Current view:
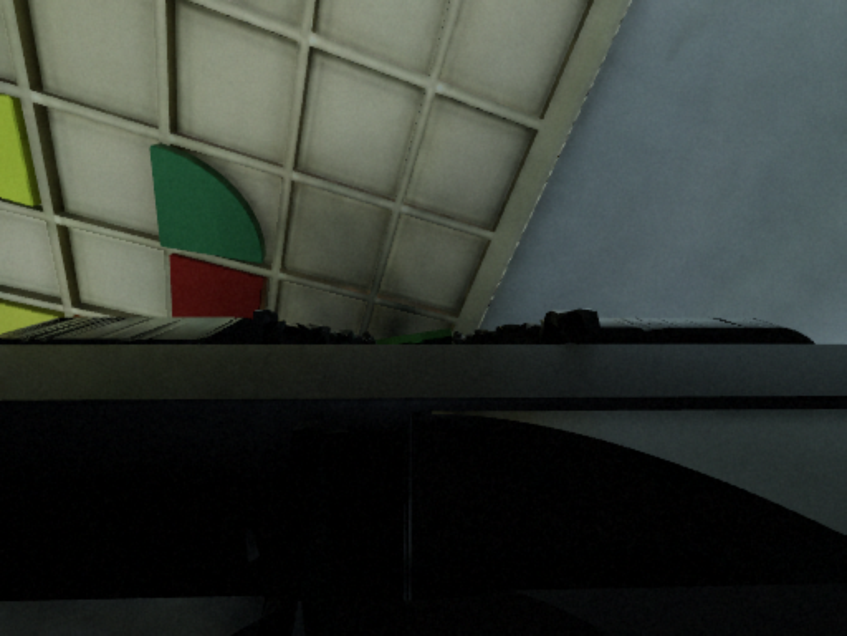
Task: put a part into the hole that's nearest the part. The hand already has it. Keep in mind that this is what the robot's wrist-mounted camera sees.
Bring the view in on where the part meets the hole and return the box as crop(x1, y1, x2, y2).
crop(290, 220, 540, 470)
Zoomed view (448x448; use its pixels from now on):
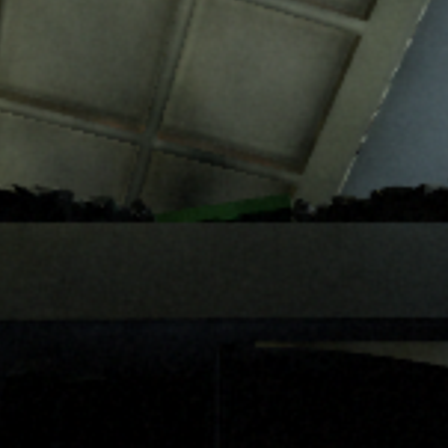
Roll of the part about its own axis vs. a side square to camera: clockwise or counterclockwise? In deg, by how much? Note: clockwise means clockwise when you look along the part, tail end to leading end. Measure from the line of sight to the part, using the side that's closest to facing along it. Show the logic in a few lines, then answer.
Across its leading end, its midline runs from (151,277) to (299,255)
Square to the camera, that would run from (149,267) to (300,265)
So it's rolled about 10° counterclockwise
Answer: 10° counterclockwise
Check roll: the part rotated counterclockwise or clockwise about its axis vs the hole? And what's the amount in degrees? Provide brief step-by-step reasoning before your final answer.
Across its leading end, its midline runs from (151,277) to (299,255)
Matched to the hole, that would run from (151,249) to (295,282)
So it's rolled about 27° counterclockwise
Answer: 27° counterclockwise
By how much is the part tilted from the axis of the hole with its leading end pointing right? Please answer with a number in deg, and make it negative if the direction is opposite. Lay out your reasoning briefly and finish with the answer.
Leading end at (225,266)
10 mm back along its center line: (225,305)
If it were straight, that would be at (225,306)
The difference has a component of 0.2 px left
At about 6.3 px/mm, that's 0.2 / 6.3 = 0.0 mm
Its tail end leans asin(0.0 / 10) = 0° that way
Answer: 0
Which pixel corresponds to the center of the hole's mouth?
(205,227)
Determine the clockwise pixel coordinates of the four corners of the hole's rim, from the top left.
(152,148), (298,186), (251,296), (119,266)
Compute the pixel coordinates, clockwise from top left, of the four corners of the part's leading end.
(133,216), (290,191), (308,311), (168,332)
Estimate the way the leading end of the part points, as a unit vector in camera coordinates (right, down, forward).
[-0.03, -0.50, 0.87]
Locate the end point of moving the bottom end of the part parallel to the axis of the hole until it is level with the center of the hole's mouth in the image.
(224,223)
